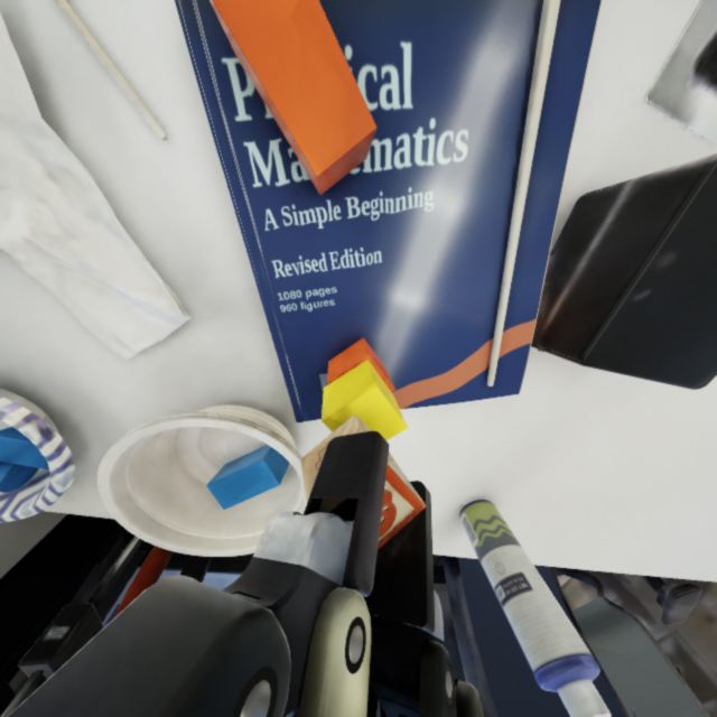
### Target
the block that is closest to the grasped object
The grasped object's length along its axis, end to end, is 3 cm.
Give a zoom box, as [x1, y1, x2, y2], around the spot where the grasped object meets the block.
[250, 320, 440, 510]
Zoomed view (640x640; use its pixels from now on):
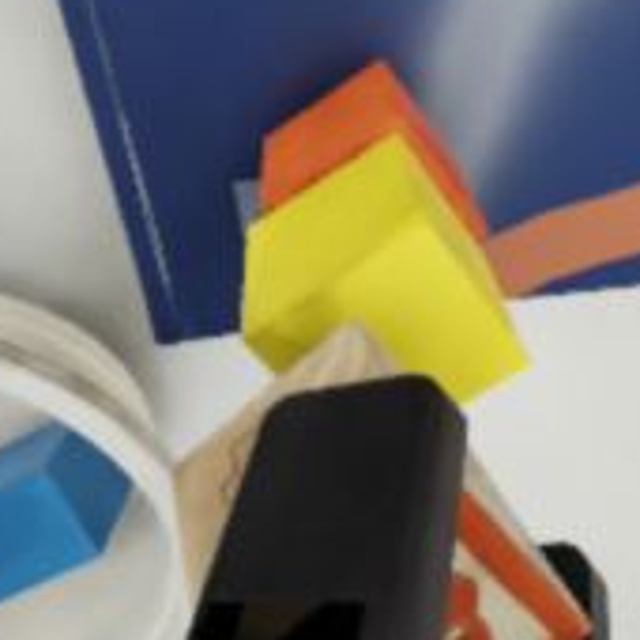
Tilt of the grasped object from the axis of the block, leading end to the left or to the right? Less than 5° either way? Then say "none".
left
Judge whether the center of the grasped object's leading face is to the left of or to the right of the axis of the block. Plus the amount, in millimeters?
left, 10.2 mm
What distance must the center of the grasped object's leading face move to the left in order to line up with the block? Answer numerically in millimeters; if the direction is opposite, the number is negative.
-10.2
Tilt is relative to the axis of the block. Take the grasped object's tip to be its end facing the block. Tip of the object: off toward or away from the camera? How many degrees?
Away, 3.7°
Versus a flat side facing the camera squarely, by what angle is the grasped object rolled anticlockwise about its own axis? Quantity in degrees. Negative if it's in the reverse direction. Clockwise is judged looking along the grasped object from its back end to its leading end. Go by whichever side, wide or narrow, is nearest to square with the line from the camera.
18.0
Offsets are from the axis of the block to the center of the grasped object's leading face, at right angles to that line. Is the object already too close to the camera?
No
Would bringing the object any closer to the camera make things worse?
No
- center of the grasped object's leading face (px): (327, 455)
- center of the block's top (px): (390, 354)
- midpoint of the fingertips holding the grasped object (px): (446, 486)
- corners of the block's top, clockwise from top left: (236, 339), (429, 220), (535, 367), (357, 469)
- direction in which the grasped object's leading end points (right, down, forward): [-0.32, -0.29, 0.90]
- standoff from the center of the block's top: 9.2 mm
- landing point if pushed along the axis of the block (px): (324, 405)
